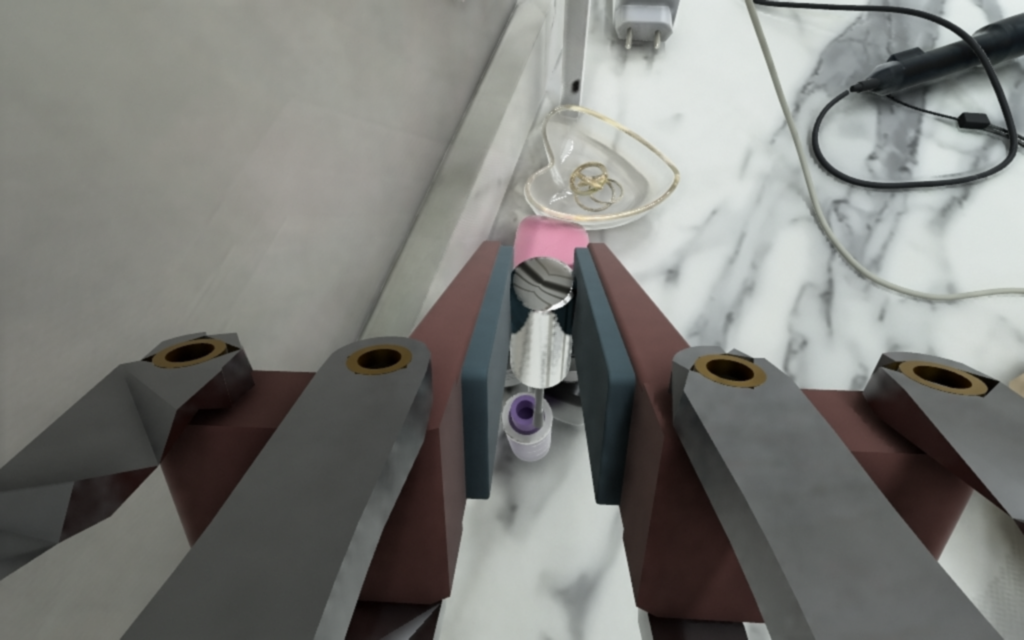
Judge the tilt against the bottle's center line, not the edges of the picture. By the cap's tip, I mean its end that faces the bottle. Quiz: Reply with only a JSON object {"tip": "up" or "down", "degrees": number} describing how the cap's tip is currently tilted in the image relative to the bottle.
{"tip": "down", "degrees": 7.8}
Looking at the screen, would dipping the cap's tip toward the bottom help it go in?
No
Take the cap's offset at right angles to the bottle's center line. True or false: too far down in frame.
True
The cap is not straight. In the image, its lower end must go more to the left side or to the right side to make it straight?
right
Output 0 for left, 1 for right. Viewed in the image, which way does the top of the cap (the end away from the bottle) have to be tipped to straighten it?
0
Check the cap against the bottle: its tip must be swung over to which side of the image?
Right
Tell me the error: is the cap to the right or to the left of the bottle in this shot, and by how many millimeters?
To the right, 4.5 millimeters
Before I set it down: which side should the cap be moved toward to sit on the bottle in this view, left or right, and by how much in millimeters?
Left, 4.5 millimeters
